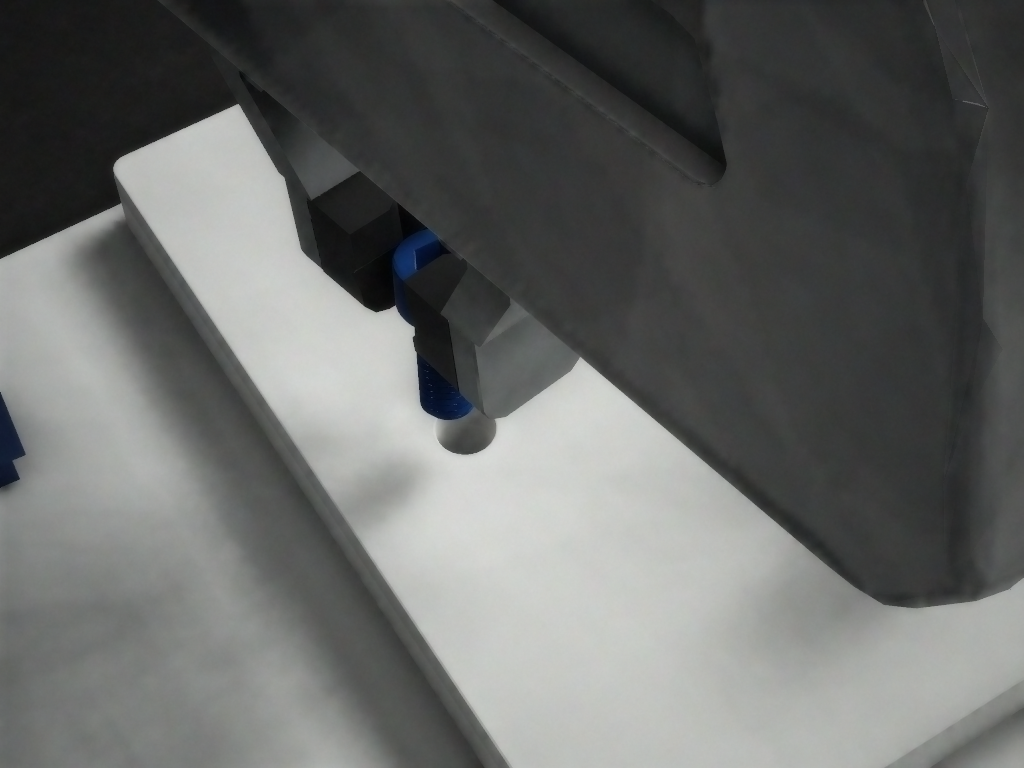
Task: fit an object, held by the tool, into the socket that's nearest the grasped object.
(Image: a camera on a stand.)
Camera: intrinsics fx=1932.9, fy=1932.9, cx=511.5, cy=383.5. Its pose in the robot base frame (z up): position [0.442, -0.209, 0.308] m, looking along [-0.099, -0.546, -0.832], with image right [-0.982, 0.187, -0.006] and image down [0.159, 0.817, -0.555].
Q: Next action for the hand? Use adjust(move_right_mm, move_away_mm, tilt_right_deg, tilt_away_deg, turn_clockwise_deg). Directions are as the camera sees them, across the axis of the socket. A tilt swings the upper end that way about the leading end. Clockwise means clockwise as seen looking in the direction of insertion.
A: adjust(2.3, 1.9, 0, -9, 0)

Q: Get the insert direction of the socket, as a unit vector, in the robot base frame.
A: [0.00, 0.00, -1.00]

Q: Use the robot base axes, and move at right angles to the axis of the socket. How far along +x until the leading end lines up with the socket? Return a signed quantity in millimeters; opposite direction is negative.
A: -2.5

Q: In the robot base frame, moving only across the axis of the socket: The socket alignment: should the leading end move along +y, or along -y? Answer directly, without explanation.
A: -y

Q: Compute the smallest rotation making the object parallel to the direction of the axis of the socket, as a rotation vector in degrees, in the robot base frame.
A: [-9, 1, 0]

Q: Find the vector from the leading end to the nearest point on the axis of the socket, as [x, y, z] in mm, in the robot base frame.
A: [-2.5, -1.6, 0.0]

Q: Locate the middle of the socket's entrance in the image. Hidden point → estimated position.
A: (465, 427)

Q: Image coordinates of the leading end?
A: (448, 401)

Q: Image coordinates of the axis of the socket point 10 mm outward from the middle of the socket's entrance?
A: (463, 390)

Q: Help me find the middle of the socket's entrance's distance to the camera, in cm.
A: 28.7 cm

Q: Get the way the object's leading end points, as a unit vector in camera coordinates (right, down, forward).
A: [0.02, 0.68, 0.74]

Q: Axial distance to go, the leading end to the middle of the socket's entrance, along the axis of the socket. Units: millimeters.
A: 10.4 mm

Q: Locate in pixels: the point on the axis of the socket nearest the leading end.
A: (463, 389)

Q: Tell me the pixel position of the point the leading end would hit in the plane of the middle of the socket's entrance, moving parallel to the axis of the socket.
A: (450, 439)
